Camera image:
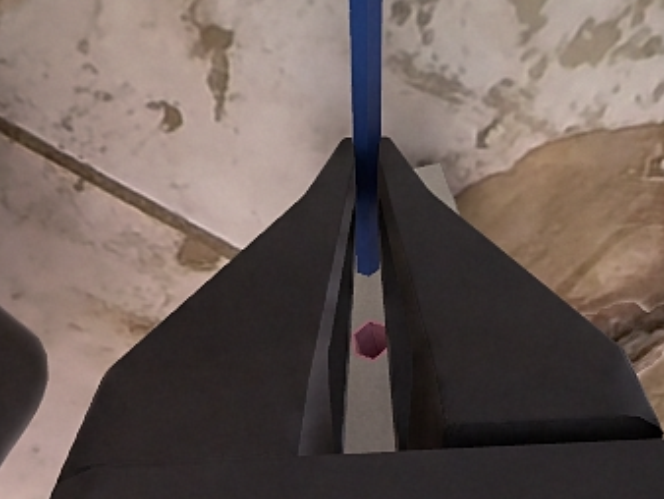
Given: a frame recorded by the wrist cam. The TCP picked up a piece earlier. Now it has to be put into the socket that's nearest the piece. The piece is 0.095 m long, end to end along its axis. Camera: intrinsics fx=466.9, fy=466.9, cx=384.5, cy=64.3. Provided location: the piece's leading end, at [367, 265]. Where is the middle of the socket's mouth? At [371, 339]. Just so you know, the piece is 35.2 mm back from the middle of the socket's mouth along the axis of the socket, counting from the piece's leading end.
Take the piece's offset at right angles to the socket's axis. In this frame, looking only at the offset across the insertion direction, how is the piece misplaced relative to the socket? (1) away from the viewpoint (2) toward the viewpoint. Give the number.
1

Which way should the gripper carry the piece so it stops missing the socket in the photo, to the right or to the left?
It should carry it to the left.

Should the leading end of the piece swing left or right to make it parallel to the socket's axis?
right

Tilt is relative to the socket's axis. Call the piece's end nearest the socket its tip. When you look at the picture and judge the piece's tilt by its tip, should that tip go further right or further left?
The tip should go further right.
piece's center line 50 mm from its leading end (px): [366, 123]
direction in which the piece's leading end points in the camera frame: [-0.01, 0.87, 0.50]
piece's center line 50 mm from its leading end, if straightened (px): [329, 133]
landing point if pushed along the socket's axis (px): [385, 330]
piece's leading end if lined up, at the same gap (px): [350, 275]
